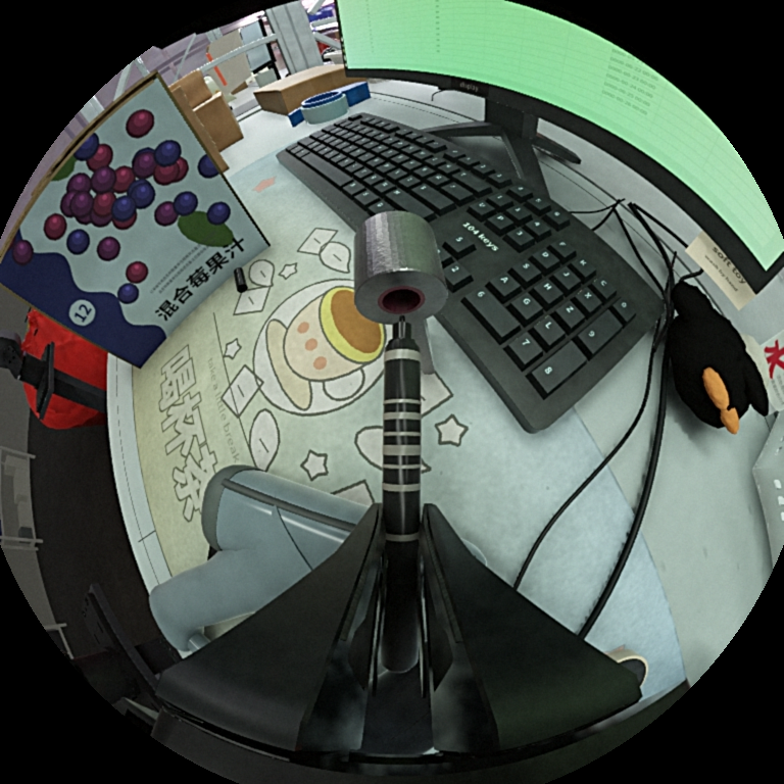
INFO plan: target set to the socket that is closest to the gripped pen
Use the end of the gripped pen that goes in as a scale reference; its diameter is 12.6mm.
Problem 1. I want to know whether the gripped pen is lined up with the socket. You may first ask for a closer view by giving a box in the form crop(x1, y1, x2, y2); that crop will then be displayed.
crop(320, 260, 500, 440)
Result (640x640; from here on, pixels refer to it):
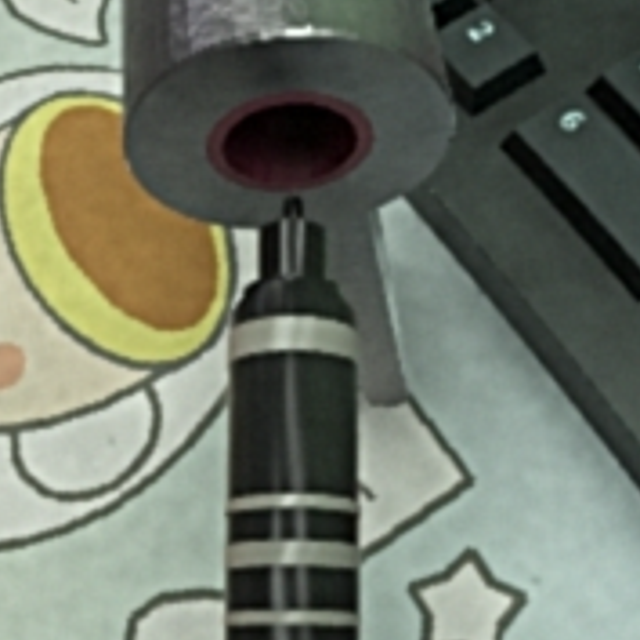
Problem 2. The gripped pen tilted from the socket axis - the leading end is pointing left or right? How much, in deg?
5.7 deg right
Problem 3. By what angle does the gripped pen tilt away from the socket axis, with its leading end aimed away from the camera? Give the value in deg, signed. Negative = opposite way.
-7.4
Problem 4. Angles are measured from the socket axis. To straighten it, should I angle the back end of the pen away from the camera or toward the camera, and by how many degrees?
Toward the camera, 7.4 degrees
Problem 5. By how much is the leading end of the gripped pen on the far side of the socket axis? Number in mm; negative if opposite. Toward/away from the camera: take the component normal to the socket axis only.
5
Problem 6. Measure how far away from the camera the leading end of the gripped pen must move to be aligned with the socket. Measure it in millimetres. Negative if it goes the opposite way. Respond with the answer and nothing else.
-5
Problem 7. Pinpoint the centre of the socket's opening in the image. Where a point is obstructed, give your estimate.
(290, 145)
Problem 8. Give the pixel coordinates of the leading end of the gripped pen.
(292, 195)
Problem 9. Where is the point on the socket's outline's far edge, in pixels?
(294, 183)
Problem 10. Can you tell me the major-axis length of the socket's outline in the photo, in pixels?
137
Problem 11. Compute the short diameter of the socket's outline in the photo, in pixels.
80
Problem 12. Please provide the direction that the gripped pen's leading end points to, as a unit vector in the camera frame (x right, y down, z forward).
[0.01, -0.98, 0.18]
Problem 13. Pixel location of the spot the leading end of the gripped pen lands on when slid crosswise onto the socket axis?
(292, 167)
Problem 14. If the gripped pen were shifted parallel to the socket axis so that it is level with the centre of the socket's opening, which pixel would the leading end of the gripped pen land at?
(290, 173)
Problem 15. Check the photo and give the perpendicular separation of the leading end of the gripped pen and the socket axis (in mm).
5
